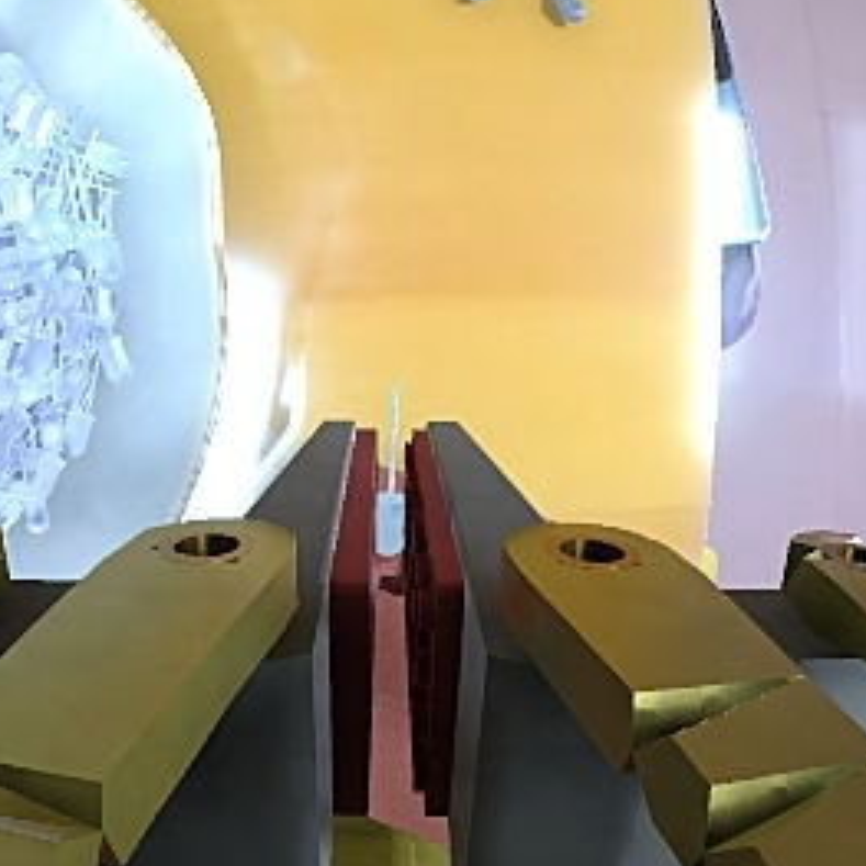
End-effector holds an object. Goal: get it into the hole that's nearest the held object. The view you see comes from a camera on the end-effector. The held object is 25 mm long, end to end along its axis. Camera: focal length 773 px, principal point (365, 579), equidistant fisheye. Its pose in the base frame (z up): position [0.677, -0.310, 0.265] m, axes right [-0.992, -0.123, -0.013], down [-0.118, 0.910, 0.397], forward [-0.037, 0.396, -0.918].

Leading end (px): (387, 554)
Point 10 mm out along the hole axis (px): (402, 531)
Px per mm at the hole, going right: 6.3
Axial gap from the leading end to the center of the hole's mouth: 11 mm
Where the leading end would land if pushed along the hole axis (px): (383, 606)
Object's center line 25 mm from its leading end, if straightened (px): (399, 410)
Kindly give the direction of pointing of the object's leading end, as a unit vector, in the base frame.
[-0.09, 1.00, 0.01]
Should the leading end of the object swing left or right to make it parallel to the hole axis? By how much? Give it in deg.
Left, 2°
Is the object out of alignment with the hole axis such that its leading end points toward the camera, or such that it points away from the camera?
Toward
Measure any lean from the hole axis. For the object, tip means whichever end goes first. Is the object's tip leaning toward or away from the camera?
It's leaning toward the camera.
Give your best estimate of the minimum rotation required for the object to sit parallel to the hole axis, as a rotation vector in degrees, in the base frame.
[-24, -2, -1]
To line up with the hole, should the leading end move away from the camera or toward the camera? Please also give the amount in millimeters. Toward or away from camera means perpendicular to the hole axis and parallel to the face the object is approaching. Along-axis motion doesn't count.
Away, 6 mm
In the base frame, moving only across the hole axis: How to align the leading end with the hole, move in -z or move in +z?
-z
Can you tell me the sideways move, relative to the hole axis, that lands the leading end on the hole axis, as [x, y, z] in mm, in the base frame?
[-2.1, -2.7, -5.7]
